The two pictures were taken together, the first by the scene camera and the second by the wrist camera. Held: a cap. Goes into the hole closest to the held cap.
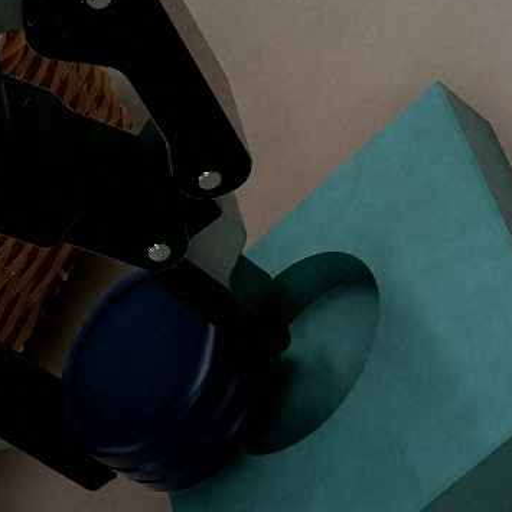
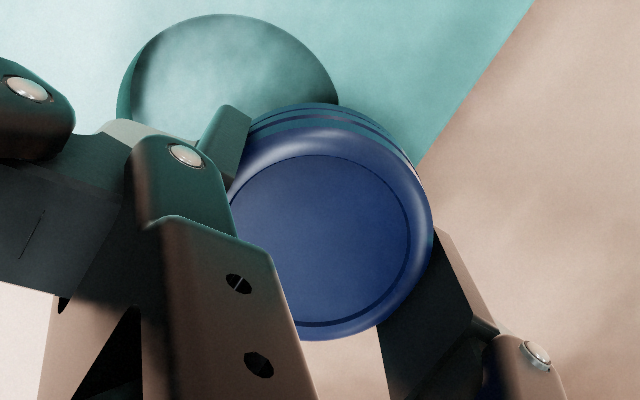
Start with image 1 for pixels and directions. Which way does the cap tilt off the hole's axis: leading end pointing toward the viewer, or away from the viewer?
Away
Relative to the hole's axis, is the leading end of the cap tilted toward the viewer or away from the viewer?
Away
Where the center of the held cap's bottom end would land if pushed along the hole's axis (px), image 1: (210, 401)
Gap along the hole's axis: 0.004 m
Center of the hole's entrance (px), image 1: (293, 351)
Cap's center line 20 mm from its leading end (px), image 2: (315, 246)
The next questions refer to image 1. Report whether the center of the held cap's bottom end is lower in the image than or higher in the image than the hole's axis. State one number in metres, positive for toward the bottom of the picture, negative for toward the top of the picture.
0.018
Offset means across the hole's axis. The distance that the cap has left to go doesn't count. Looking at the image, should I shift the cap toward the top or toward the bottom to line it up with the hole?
Shift it toward the top of the image.
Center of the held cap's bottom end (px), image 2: (312, 204)
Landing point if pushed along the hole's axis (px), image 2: (312, 196)
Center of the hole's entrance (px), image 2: (230, 128)
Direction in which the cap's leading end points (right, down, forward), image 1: [0.61, 0.47, 0.64]
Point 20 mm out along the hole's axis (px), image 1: (226, 305)
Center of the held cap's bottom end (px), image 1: (197, 393)
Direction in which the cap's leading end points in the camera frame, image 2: [-0.03, -0.38, 0.93]
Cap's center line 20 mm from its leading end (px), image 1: (134, 352)
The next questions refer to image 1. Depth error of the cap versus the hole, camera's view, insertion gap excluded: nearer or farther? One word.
farther
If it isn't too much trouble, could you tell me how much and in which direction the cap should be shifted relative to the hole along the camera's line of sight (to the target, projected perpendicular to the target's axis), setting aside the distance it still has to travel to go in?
15 mm toward the camera
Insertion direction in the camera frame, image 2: [-0.04, -0.46, 0.88]
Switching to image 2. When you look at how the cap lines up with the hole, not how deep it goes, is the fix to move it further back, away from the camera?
No
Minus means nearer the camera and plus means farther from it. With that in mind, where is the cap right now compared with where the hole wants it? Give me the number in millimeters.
+14 mm
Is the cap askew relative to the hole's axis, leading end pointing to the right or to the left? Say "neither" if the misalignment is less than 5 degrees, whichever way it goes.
neither
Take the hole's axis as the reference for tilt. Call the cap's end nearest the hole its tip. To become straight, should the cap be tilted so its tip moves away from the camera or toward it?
It should be tilted so its tip moves toward the camera.
